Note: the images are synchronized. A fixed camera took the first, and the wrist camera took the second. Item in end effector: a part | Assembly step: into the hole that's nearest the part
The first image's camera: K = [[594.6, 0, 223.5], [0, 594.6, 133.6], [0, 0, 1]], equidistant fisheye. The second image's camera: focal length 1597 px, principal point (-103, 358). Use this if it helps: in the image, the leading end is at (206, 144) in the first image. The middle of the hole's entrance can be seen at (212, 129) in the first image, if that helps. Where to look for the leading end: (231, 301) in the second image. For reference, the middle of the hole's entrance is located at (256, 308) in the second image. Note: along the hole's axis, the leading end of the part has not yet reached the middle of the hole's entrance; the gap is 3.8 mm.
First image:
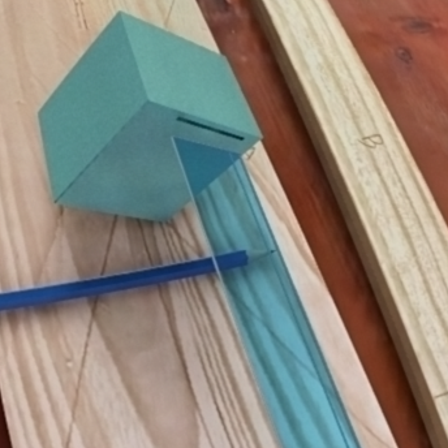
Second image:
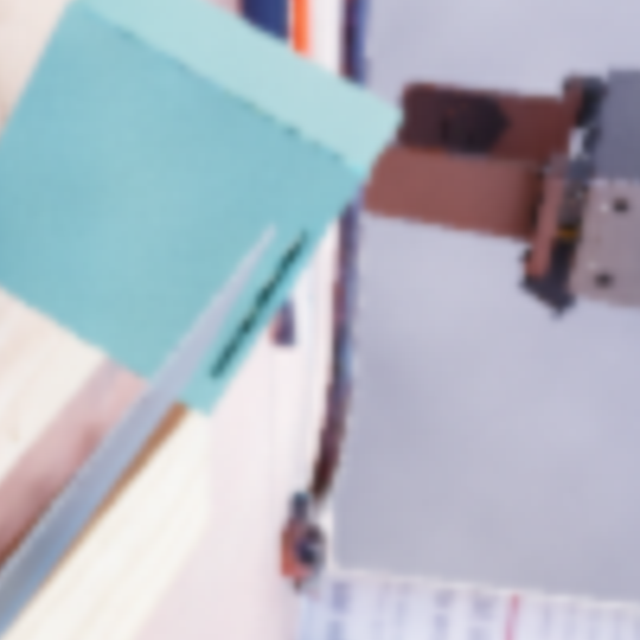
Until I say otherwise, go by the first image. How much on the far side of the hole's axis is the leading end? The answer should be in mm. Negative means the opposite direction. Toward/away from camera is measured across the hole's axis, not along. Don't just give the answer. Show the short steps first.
The first image: leading end at (206, 144), hole at (212, 129)
The second image: leading end at (231, 301), hole at (256, 308)
Let g be the gap along the axis, d the offset away from the first image's camera, and s the offset to the right in the first image
s ≈ -3.9 mm
In the first image it looks 4.4 mm out along the axis: 0.82 g + 0.57 d + 0.01 s = 4.4
In the second image it looks -4.5 mm across the axis (right is positive): -0.55 d + 0.84 s = -4.5
Solving: g = 3.9 mm, d = 2.2 mm
Answer: 2.2
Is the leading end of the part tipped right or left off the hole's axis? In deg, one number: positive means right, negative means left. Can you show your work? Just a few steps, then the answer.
Leading end at (206, 144)
50 mm back along its center line: (253, 268)
If it were straight, that would be at (255, 268)
The difference has a component of 1.4 px left
At about 3.18 px/mm, that's 1.4 / 3.18 = 0.4 mm
Its rear end leans asin(0.4 / 50) = 0° that way
Answer: 0
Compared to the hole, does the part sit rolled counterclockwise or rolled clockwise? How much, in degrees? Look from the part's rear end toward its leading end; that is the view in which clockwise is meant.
2° counterclockwise
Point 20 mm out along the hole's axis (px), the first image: (230, 174)
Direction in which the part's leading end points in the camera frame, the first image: [-0.31, -0.77, 0.56]
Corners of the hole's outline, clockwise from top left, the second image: (300, 230), (309, 235), (215, 382), (207, 376)
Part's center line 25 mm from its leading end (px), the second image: (196, 347)
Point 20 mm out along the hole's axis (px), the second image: (230, 346)
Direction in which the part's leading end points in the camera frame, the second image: [0.41, -0.34, 0.84]
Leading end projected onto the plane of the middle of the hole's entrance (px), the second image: (236, 294)
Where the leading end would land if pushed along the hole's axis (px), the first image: (203, 136)
